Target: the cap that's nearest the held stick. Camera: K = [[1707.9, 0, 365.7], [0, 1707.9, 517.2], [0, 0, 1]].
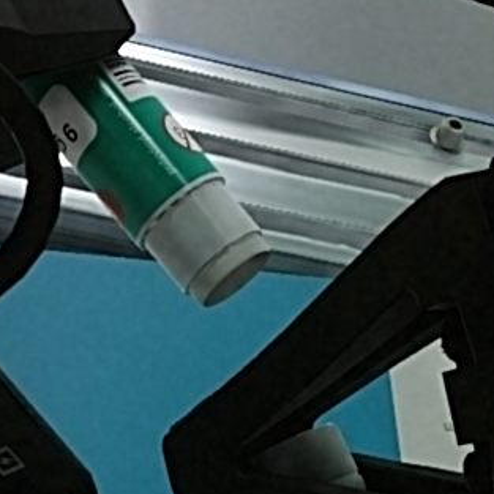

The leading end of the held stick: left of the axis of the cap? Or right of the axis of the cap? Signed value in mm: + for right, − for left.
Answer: 5
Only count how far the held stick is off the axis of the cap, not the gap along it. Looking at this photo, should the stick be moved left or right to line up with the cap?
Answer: It should be moved left.
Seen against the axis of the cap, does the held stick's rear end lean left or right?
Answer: Left
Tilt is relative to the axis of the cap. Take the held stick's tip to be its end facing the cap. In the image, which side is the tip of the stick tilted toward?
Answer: Right
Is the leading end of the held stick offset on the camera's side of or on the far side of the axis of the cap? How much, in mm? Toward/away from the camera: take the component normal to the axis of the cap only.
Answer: Hard to tell from this view: probably between 1 mm to the camera's side and 9 mm to the far side. I'd look again from closer, or from another side.
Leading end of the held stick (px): (238, 280)
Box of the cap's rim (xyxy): [238, 425, 331, 470]
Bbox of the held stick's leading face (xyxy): [203, 250, 272, 310]
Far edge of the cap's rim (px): (287, 453)
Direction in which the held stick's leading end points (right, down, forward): [0.64, 0.77, -0.06]
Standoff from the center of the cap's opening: 30 mm
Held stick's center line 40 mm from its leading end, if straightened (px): (142, 77)
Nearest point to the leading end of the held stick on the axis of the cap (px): (211, 292)
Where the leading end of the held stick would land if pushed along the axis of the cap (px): (311, 435)
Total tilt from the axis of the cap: 14 deg
